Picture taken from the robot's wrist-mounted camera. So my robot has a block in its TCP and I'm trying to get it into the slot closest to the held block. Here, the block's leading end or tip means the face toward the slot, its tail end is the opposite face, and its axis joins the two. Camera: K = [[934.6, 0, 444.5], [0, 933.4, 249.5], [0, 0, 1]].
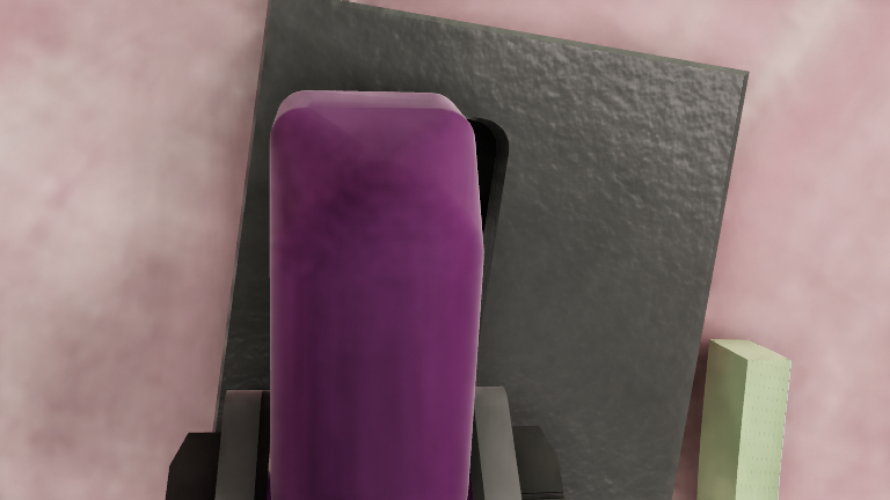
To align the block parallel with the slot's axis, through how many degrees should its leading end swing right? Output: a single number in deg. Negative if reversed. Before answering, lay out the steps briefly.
Leading end at x=365, y=292
30 mm back along its center line: x=373, y=371
If it were straight, that would be at x=377, y=331
The difference has a component of 3.8 px left
At about 7.83 px/mm, that's 3.8 / 7.83 = 0.5 mm
Its tail end leans asin(0.5 / 30) = 1° that way, so its leading end points right
Answer: -1
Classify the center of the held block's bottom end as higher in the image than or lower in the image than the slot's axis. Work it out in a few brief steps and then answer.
Leading end at x=365, y=292, slot at x=392, y=309
Gap along the axis ≈ 6.9 mm
Pushed straight in, it lands at x=363, y=285
Its miss has a component of 24.1 px toward the top of the picture
Scale that way ≈ 5.91 px/mm
Offset = 24.1 / 5.91 = 4.1 mm
Answer: higher
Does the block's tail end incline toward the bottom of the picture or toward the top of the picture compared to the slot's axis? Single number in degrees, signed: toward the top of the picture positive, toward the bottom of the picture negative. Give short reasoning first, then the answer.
Leading end at x=365, y=292
30 mm back along its center line: x=373, y=371
If it were straight, that would be at x=377, y=331
The difference has a component of 41.4 px toward the bottom of the picture
At about 7.65 px/mm, that's 41.4 / 7.65 = 5.4 mm
Its tail end leans asin(5.4 / 30) = 10° that way, so its leading end points toward the top of the picture
Answer: -10
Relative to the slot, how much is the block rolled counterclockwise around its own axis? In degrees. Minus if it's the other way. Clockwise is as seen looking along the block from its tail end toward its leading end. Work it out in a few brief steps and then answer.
Across its leading end, its midline runs from x=277, y=292 to x=451, y=292
Matched to the slot, that would run from x=278, y=281 to x=450, y=303
So it's rolled about 7° counterclockwise
Answer: +7
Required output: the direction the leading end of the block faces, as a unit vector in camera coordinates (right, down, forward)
[-0.11, -0.30, 0.95]
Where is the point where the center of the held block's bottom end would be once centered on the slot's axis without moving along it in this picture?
x=396, y=317
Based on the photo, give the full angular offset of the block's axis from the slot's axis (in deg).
10°
